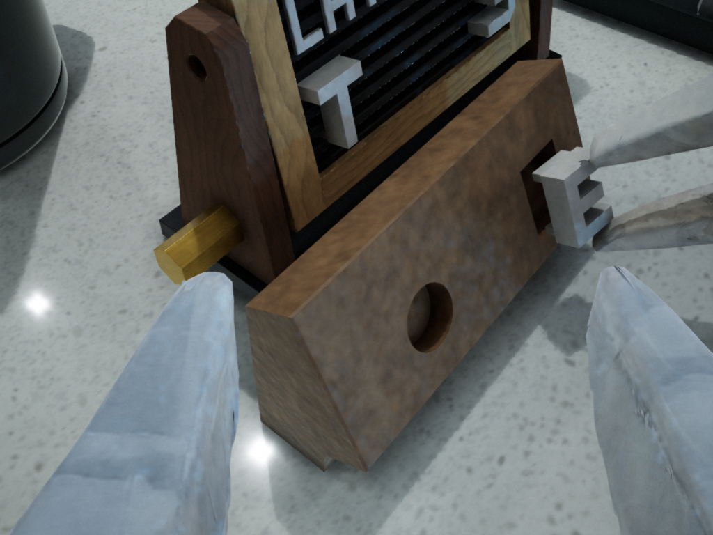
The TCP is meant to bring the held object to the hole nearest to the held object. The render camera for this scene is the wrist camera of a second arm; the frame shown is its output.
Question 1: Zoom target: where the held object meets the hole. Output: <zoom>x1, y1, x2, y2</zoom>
<zoom>460, 70, 650, 260</zoom>
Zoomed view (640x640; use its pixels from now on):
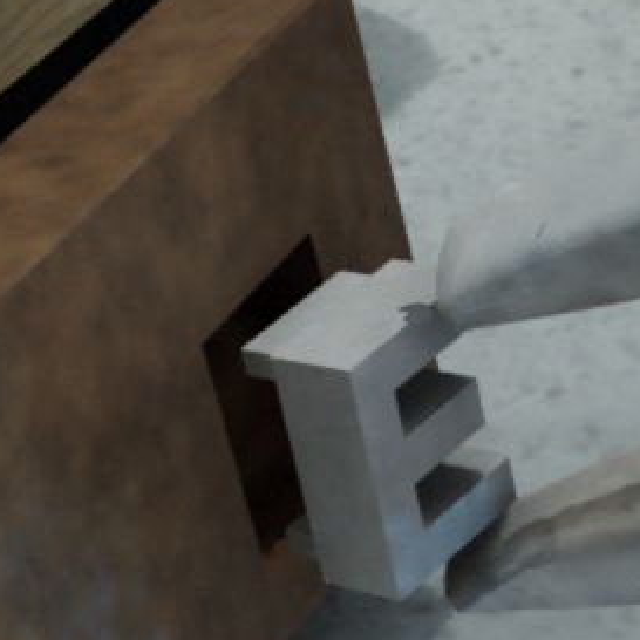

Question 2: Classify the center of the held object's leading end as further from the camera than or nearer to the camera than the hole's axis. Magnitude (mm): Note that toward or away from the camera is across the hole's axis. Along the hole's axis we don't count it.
0.5 mm nearer

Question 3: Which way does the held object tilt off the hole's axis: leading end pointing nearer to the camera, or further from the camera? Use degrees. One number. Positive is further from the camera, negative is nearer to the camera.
6.9

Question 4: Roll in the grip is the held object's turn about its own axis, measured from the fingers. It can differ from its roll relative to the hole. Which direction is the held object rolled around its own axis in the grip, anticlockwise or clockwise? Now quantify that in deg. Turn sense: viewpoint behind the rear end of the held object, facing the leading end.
9.1 degrees clockwise

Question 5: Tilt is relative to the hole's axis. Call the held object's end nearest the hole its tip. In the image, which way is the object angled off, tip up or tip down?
Tip up

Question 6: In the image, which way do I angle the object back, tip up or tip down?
Tip down
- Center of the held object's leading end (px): (314, 413)
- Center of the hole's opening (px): (289, 407)
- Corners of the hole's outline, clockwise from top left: (310, 231), (369, 465), (269, 581), (201, 344)
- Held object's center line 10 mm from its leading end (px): (385, 427)
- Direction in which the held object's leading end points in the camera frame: [-0.61, -0.23, 0.76]
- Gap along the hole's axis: 3.6 mm
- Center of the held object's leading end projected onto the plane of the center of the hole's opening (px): (286, 411)
